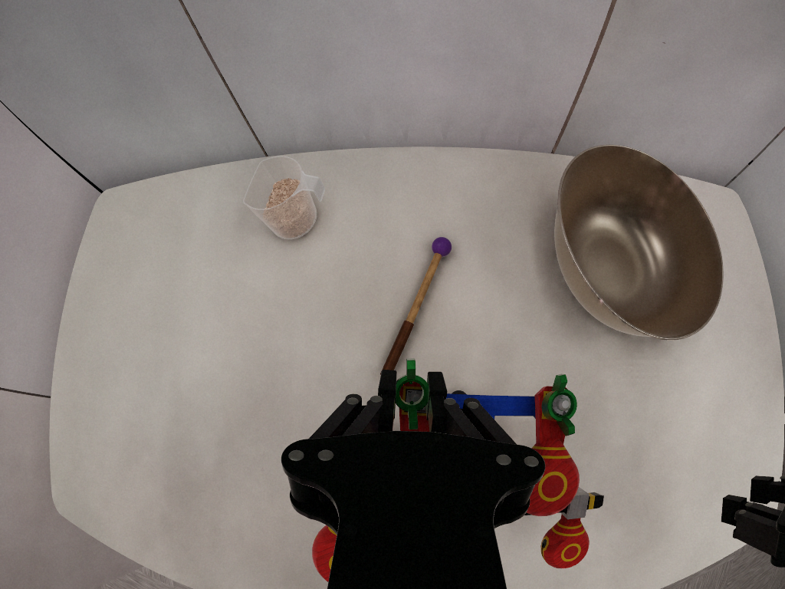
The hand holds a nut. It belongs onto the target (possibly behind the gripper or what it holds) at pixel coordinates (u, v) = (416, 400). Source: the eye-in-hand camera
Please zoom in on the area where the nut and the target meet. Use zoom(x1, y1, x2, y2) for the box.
zoom(370, 350, 470, 450)
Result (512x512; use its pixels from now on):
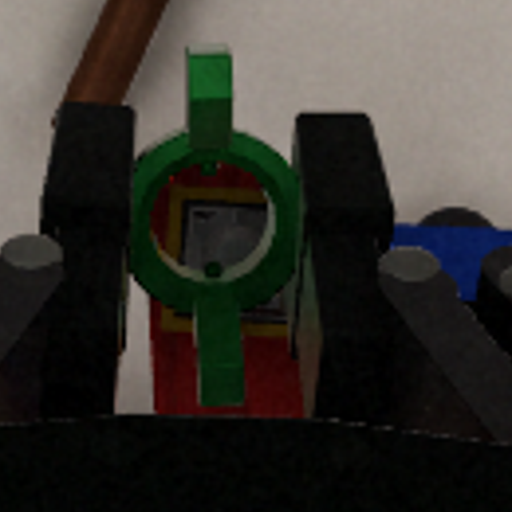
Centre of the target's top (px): (235, 259)
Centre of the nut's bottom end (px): (208, 212)
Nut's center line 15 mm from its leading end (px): (215, 228)
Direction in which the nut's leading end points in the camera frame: [0.01, 0.18, 0.98]

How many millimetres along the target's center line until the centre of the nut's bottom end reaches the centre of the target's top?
Hard to tell from nearly end-on: about 0 to 11 mm. A look from the side would settle it.
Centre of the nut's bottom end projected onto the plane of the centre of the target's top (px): (208, 212)
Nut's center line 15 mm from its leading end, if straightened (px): (205, 208)

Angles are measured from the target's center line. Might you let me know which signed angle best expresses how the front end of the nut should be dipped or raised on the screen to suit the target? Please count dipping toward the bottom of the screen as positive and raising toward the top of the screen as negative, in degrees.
+7.2°

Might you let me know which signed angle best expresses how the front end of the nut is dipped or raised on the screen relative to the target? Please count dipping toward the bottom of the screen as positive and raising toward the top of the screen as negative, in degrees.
-7.2°

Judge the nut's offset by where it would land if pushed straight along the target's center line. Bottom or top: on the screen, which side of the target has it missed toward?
top

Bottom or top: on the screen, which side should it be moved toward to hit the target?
bottom

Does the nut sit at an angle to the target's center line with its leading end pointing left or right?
Left
